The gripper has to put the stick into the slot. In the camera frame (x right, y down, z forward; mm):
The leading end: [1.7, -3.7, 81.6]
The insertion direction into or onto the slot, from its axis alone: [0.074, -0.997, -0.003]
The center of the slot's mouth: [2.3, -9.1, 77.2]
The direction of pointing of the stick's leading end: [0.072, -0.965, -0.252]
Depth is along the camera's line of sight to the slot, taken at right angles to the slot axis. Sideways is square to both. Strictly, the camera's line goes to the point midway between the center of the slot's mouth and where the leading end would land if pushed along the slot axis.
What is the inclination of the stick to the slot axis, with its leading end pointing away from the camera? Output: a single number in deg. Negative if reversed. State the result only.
-14

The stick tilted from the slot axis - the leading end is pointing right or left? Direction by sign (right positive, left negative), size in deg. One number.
0

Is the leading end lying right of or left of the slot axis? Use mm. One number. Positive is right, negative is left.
-0.2

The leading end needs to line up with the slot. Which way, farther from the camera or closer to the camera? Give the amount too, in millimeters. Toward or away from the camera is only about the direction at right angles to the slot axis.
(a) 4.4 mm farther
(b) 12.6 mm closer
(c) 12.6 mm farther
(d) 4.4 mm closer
d
